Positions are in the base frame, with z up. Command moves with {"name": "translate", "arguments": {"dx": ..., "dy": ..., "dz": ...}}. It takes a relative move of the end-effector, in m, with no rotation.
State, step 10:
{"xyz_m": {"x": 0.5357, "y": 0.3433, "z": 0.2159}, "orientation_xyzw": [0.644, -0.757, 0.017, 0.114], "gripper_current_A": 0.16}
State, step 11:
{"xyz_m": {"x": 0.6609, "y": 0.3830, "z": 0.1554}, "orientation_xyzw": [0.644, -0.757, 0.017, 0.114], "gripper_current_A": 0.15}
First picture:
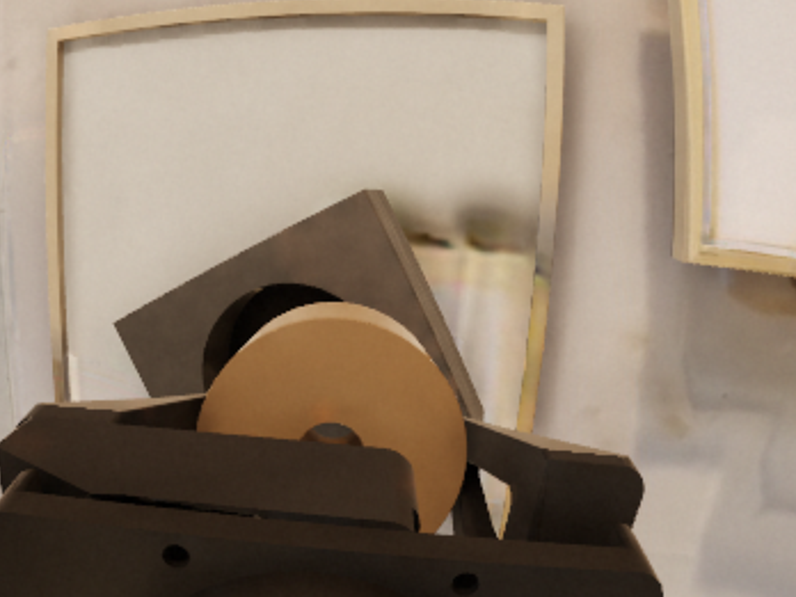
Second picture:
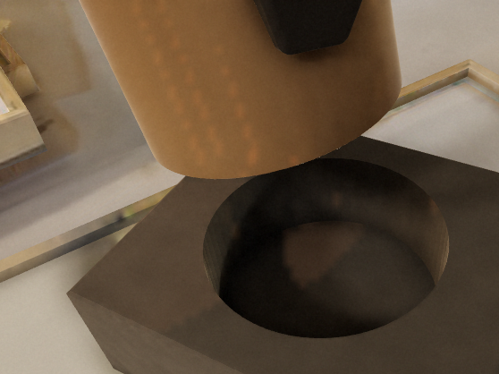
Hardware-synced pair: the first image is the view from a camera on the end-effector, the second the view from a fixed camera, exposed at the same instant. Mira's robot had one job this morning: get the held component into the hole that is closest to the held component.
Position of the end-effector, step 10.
{"x": 0.5357, "y": 0.3433, "z": 0.2159}
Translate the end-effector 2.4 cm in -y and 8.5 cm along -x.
{"name": "translate", "arguments": {"dx": -0.0850, "dy": -0.0240, "dz": 0.0000}}
